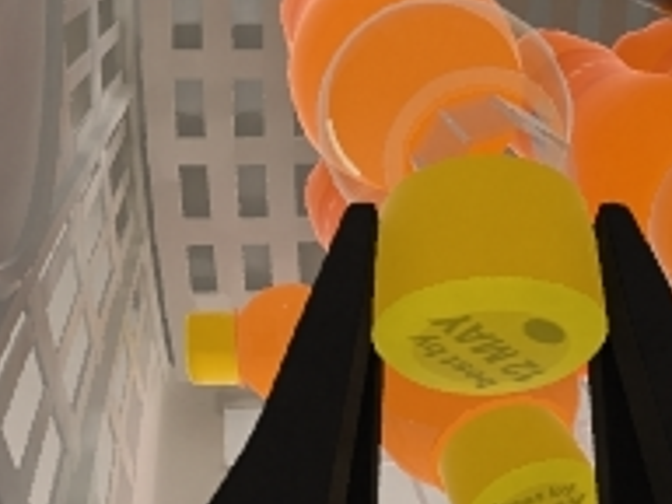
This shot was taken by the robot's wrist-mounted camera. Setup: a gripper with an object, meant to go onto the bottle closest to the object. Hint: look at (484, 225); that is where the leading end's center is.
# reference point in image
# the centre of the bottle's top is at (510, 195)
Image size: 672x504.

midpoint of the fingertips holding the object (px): (487, 225)
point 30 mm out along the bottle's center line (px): (601, 296)
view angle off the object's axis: 52°
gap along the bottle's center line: 8 mm
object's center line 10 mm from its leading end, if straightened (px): (509, 259)
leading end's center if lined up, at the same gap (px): (530, 218)
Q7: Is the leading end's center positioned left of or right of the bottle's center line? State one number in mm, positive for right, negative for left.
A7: -7
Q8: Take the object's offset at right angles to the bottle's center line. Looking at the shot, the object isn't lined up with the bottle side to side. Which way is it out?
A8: Left
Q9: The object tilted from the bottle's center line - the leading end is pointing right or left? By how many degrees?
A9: 14° right
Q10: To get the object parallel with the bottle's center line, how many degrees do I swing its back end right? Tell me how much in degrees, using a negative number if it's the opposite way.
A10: 14
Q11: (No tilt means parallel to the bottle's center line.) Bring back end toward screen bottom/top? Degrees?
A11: Toward screen top, 26°
